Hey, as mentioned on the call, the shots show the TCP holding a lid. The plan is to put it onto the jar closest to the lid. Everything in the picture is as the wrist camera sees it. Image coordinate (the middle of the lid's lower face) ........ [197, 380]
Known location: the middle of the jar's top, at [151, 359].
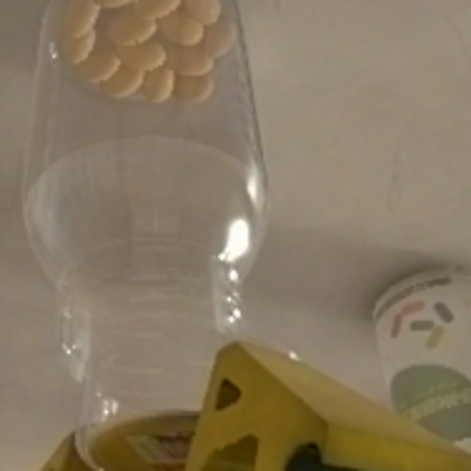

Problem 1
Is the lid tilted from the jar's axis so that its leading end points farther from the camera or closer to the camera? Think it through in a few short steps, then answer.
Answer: Leading end at [197, 380]
10 mm back along its center line: [193, 432]
If it were straight, that would be at [201, 433]
The difference has a component of 0.9 px closer to the camera
At about 2.2 px/mm, that's 0.9 / 2.2 = 0.4 mm
Its rear end leans asin(0.4 / 10) = 2° that way, so its leading end points farther from the camera
Answer: Farther
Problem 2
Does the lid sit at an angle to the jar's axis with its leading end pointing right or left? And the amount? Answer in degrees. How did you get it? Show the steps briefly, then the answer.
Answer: Leading end at [197, 380]
10 mm back along its center line: [193, 432]
If it were straight, that would be at [201, 433]
The difference has a component of 7.6 px left
At about 5.98 px/mm, that's 7.6 / 5.98 = 1.3 mm
Its rear end leans asin(1.3 / 10) = 7° that way, so its leading end points right
Answer: Right, 7°
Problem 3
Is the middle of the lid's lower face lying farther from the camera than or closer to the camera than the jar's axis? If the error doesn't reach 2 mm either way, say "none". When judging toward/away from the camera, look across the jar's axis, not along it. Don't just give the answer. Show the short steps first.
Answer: Leading end at [197, 380], jar at [151, 359]
Gap along the axis ≈ 6.1 mm
Pushed straight on, it lands at [194, 349]
Its miss has a component of 7.7 px closer to the camera
Scale that way ≈ 2.58 px/mm
Offset = 7.7 / 2.58 = 3.0 mm
Answer: Closer
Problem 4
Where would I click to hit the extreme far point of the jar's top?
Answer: [155, 397]
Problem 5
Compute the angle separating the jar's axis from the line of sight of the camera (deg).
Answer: 63°
